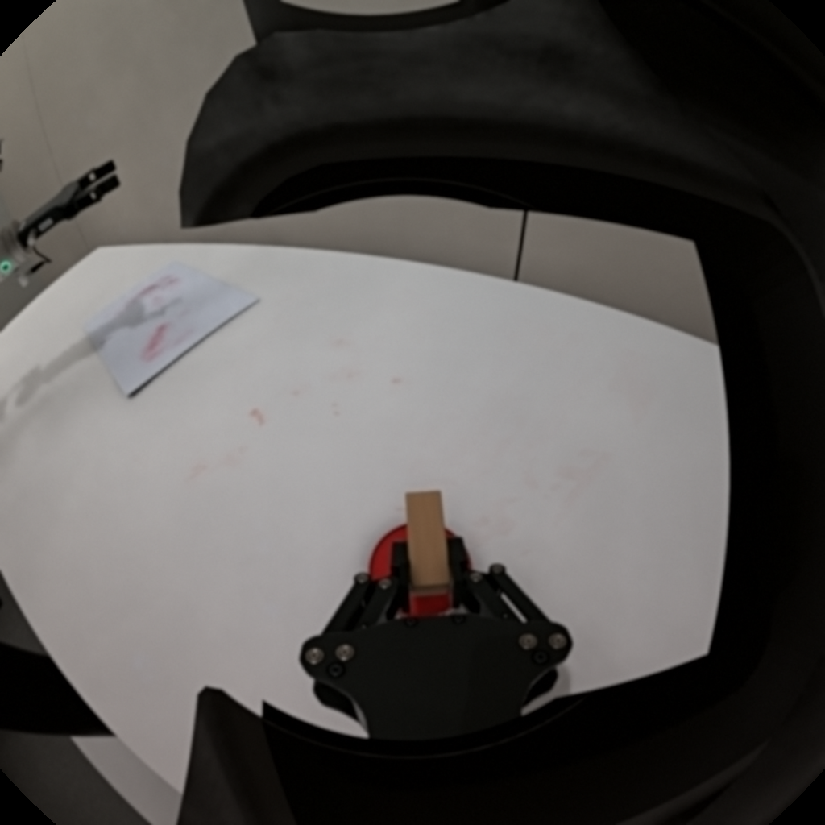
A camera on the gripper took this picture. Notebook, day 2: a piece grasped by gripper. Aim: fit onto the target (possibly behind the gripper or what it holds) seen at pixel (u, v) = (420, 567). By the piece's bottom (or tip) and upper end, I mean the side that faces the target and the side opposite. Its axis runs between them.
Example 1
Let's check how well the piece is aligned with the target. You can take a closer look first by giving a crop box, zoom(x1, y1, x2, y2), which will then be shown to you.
zoom(280, 460, 520, 700)
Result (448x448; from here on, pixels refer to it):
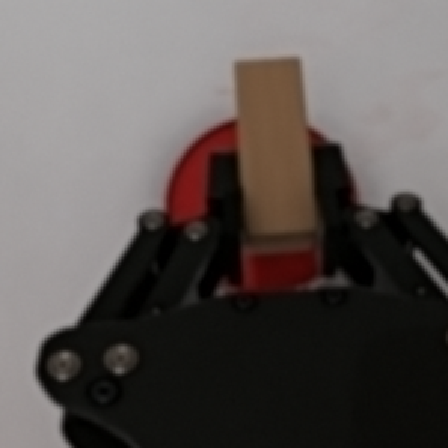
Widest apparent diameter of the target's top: 193 px
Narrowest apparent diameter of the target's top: 180 px
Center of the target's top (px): (261, 201)

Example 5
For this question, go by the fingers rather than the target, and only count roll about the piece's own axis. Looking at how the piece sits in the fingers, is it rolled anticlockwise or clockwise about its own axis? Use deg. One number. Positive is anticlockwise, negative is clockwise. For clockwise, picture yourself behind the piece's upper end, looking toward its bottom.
1
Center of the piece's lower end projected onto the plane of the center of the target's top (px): (271, 209)
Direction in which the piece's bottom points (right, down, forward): [0.02, 0.59, 0.80]
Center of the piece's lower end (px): (272, 173)
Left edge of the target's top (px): (164, 199)
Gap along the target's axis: 39.7 mm

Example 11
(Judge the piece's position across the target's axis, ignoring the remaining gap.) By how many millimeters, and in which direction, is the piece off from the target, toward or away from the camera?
2.9 mm toward the camera
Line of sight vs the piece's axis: 15°
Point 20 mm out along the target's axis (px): (261, 184)
